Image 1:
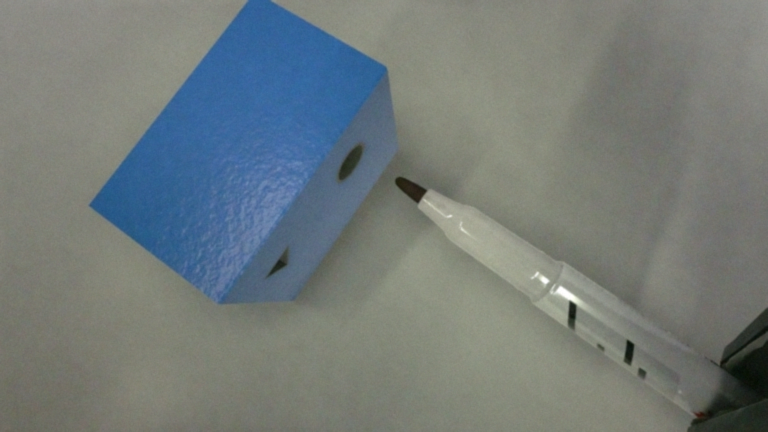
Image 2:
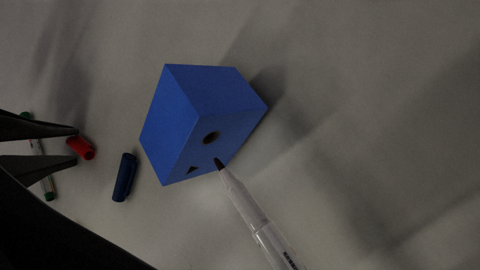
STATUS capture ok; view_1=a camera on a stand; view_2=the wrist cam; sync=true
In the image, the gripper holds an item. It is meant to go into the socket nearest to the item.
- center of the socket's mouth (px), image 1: x=350, y=162
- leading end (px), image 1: x=395, y=178
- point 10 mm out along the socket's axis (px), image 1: x=387, y=186
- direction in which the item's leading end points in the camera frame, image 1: [-0.81, -0.57, 0.12]
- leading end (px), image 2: x=214, y=157
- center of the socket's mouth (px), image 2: x=211, y=137
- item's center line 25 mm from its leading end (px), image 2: x=246, y=204
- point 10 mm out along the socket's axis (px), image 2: x=221, y=153
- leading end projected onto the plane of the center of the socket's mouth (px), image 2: x=202, y=138
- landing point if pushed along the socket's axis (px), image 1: x=349, y=149

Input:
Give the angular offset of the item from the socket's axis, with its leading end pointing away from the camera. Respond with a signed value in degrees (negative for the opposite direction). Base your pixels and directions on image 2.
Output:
-3.6

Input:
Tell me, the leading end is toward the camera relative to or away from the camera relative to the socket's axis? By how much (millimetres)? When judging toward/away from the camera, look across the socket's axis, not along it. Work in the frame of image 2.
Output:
4.7 mm toward

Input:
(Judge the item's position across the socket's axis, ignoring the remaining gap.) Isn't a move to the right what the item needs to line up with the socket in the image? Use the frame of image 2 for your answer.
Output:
Yes

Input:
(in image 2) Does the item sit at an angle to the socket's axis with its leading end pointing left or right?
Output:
left

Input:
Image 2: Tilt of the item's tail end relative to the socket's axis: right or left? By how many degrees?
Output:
1.8 degrees right

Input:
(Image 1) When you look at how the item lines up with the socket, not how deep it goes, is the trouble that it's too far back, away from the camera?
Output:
No

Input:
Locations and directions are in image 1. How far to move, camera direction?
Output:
5.5 mm away from the camera.
